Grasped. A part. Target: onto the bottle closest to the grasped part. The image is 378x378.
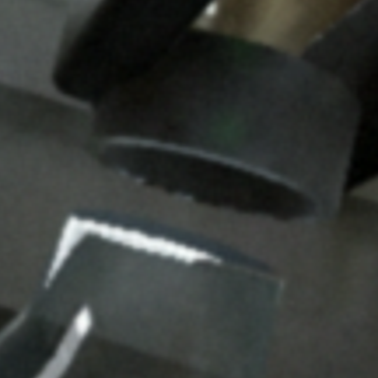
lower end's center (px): (208, 183)
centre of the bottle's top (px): (177, 244)
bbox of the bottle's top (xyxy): [69, 208, 284, 287]
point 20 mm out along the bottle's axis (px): (232, 75)
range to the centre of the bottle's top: 8.1 cm
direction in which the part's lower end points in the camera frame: [-0.26, 0.94, -0.22]
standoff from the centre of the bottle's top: 0.76 cm
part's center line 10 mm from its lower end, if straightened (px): (236, 100)
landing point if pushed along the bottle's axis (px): (188, 246)
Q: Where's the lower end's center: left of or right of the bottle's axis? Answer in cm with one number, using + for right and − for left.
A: 0.12
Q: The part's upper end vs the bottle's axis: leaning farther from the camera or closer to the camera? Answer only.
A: farther
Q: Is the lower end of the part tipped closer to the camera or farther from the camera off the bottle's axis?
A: closer
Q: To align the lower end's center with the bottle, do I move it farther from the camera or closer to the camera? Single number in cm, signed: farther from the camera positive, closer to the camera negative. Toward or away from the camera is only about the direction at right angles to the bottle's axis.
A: -0.11
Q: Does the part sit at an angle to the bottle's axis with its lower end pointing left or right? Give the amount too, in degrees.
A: 2° right
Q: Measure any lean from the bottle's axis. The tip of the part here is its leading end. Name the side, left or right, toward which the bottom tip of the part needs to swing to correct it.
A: left
